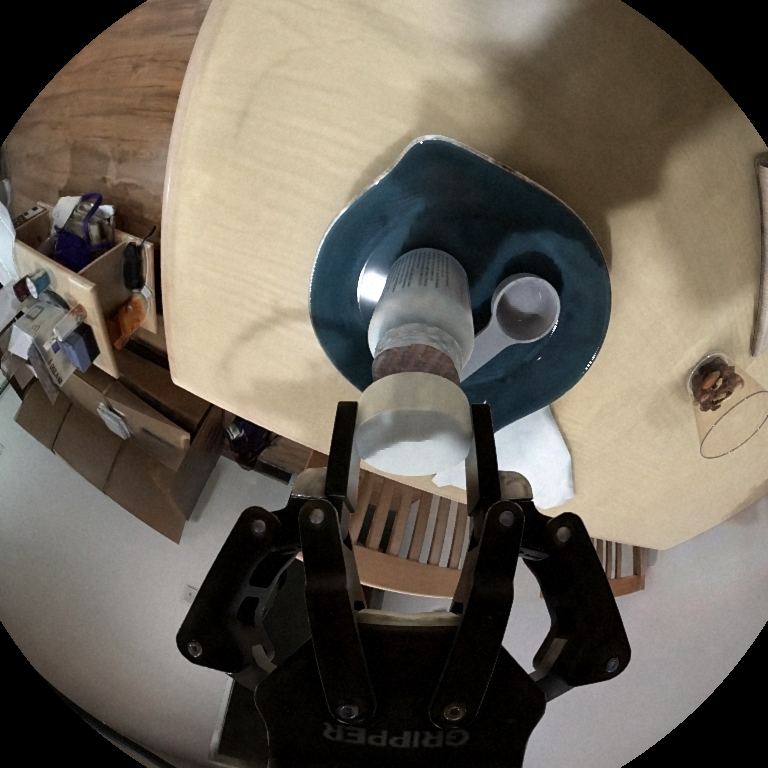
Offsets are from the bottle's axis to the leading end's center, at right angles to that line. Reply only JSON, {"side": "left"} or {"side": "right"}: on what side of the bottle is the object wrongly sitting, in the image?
{"side": "right"}
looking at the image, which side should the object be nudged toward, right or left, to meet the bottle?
left
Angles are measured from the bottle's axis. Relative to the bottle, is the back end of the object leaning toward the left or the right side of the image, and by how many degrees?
Toward the right side, 6 degrees
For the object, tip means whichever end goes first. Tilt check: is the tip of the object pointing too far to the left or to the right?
left
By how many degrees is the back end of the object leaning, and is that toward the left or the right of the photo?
6°, toward the right.
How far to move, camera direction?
6 mm toward the camera.
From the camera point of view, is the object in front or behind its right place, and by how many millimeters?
Behind, 6 mm
